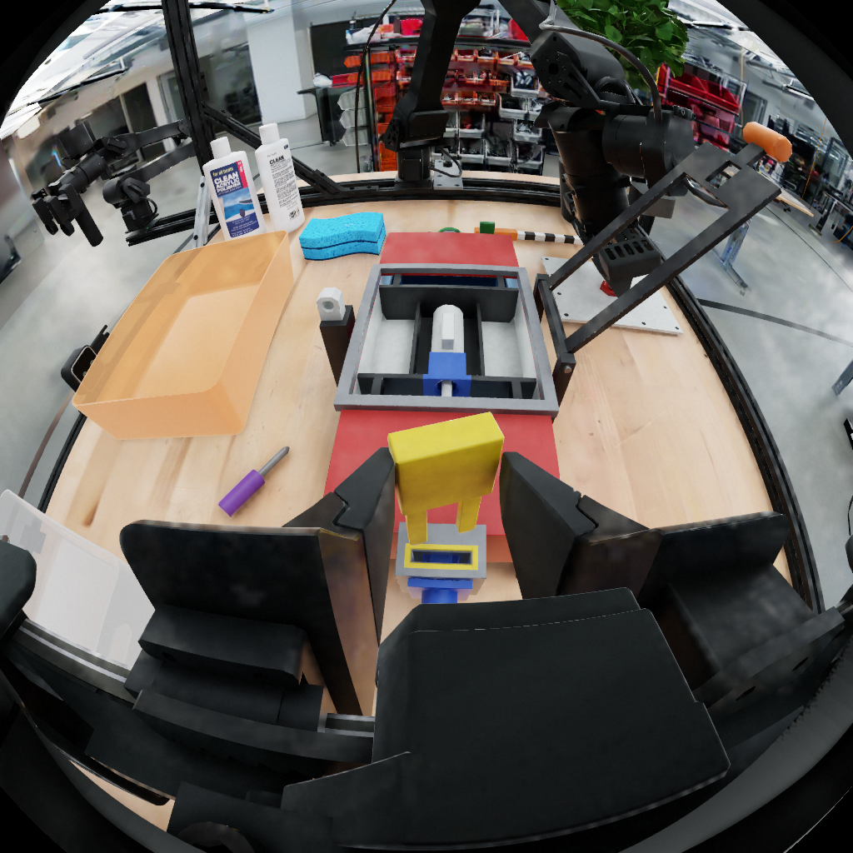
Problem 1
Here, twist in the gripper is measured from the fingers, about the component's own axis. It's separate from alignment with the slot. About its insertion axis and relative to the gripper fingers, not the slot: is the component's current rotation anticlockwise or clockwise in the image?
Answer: anticlockwise

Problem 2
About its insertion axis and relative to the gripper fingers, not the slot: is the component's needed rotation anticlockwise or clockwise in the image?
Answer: clockwise

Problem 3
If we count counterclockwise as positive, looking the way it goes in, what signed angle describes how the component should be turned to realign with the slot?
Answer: -18.8°

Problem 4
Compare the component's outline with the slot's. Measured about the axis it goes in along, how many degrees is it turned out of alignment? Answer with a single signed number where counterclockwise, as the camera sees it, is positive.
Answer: +18.8 degrees

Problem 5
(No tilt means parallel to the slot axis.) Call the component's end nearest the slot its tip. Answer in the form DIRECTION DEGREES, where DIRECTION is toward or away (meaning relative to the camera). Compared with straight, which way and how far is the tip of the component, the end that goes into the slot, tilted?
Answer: toward 7.1

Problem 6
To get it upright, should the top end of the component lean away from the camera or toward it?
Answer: toward

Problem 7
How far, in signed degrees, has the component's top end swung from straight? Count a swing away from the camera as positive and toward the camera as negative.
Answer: +7.1°
